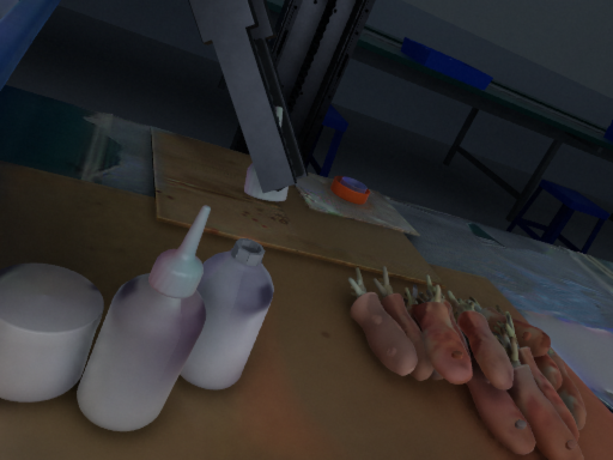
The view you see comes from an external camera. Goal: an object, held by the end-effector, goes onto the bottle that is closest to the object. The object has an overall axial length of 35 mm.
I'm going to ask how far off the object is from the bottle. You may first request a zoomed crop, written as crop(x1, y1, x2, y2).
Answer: crop(100, 60, 340, 300)
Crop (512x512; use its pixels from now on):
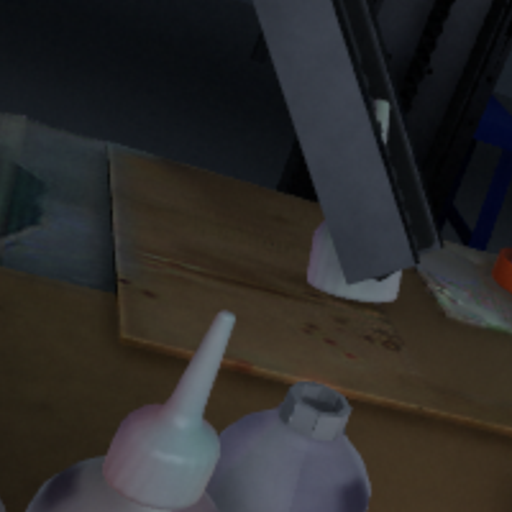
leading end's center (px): (352, 291)
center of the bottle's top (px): (321, 398)
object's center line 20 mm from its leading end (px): (369, 184)
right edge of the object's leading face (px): (397, 300)
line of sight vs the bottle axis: 63°
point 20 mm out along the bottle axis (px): (358, 309)
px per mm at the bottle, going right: 5.2
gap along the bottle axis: 24.5 mm
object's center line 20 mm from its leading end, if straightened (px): (392, 193)
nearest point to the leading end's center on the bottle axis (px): (366, 288)
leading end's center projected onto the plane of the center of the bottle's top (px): (306, 403)

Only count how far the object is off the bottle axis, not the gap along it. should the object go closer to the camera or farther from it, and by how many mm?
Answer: farther from the camera, 4.2 mm

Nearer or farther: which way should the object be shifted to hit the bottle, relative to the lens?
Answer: Farther

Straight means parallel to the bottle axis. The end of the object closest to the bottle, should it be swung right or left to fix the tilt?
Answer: It should be swung left.
